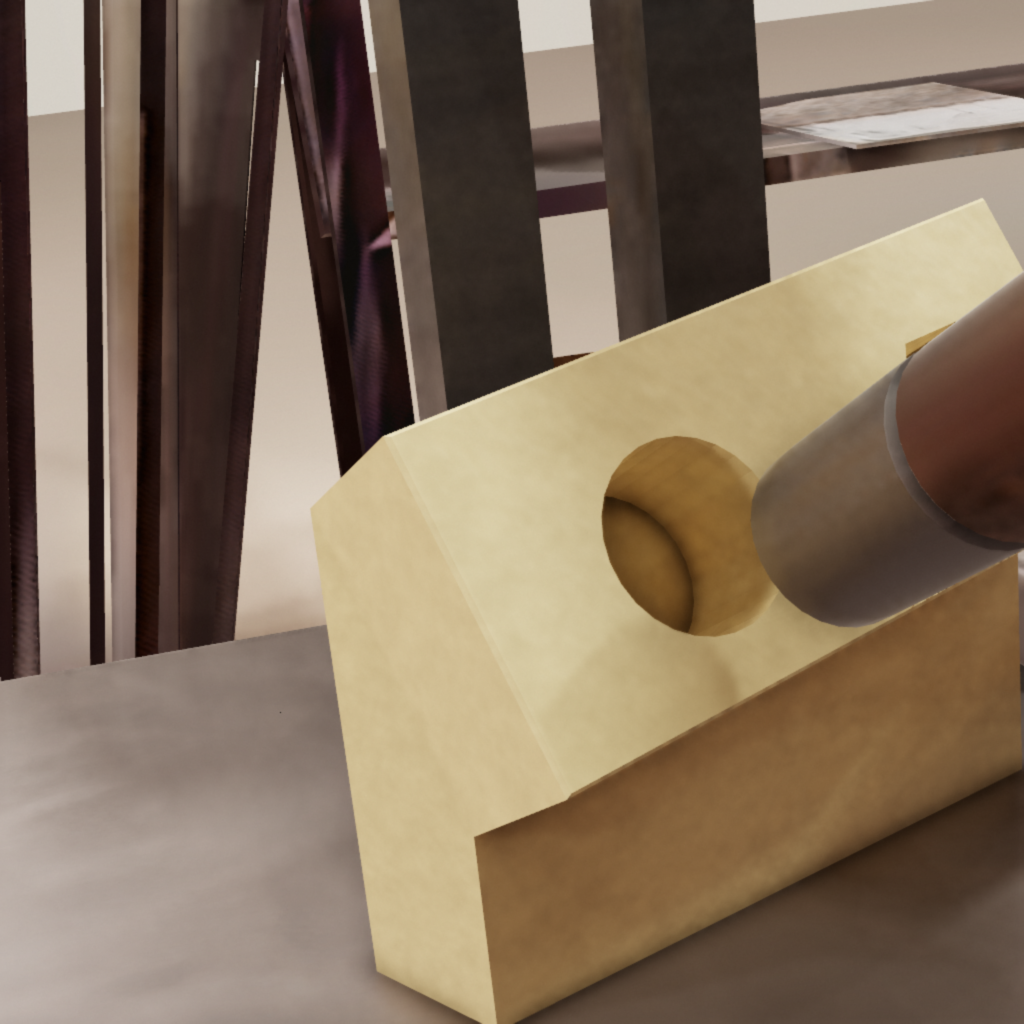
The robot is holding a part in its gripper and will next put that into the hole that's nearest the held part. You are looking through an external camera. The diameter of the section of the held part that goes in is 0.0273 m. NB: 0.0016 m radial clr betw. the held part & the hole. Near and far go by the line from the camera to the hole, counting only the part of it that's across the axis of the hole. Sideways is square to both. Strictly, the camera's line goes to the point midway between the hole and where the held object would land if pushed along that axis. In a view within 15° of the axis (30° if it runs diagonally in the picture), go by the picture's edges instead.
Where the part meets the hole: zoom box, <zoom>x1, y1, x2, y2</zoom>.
<zoom>434, 360, 1024, 950</zoom>
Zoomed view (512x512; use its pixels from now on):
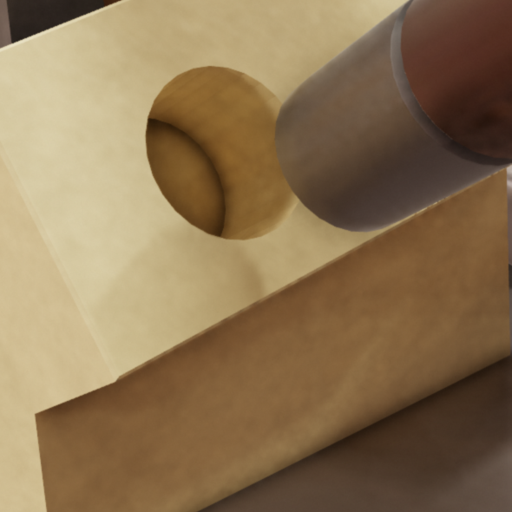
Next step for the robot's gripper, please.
Tilt the part's back end 2.6 degrees toward the bottom of the picture, pivoting on its leading end. Shift the part 9.9 mm toward the top of the picture and 6.4 mm to the near side. Then slide it straight in.
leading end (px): [342, 156]
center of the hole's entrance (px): [227, 151]
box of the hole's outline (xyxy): [146, 66, 304, 239]
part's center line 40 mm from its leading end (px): [496, 58]
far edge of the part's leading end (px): [396, 124]
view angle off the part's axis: 38.9 degrees
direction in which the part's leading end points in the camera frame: [-0.39, 0.35, 0.85]
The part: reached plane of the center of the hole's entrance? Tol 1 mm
no
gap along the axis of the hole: 18.1 mm
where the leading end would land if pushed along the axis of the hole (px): [283, 187]
